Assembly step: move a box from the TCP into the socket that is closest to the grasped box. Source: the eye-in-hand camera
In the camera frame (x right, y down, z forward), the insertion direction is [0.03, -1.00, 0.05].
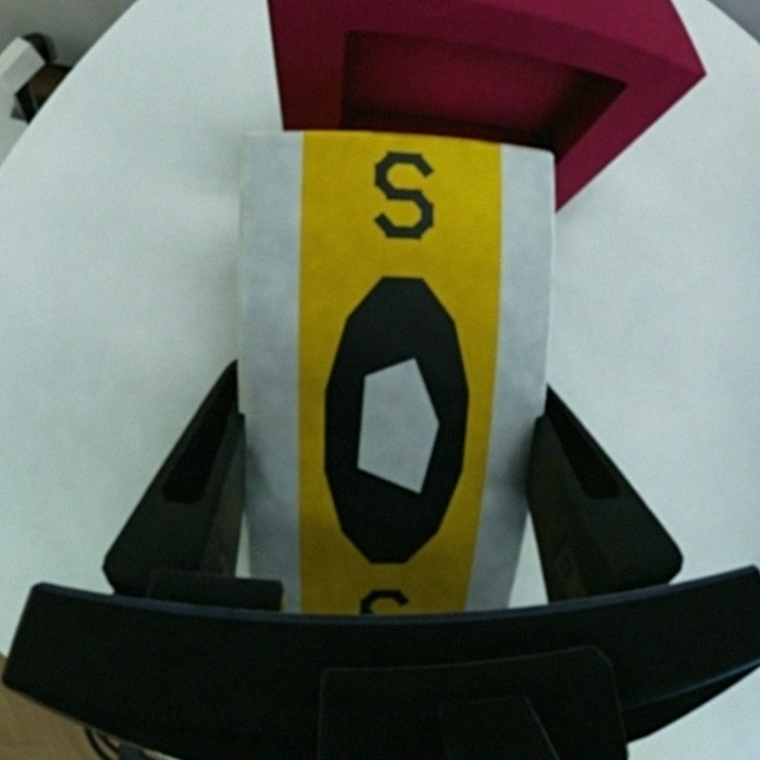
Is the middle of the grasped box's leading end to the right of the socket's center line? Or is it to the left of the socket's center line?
left
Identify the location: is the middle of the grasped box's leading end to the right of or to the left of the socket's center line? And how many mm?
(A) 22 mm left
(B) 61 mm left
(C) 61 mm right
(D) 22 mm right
A
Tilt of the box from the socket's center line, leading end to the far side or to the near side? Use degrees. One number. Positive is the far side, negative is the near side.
-15
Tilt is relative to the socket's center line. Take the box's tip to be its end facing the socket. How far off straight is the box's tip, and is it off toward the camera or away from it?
15°, toward the camera
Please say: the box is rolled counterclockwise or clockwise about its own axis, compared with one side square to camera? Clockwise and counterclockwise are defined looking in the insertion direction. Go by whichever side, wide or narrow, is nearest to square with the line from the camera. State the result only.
clockwise
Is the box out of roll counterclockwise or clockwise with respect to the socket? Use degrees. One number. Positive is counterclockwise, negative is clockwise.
+2
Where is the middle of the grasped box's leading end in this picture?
(393, 160)
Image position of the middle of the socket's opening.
(474, 105)
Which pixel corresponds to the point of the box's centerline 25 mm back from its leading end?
(392, 255)
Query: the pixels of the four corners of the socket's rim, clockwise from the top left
(345, 29), (630, 83), (555, 166), (338, 140)
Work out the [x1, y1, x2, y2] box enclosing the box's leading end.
[241, 131, 555, 189]
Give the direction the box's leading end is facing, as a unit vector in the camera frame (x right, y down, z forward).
[0.02, -0.98, -0.21]
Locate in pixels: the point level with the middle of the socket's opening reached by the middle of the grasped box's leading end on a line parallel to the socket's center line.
(392, 103)
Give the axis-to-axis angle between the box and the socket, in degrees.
15
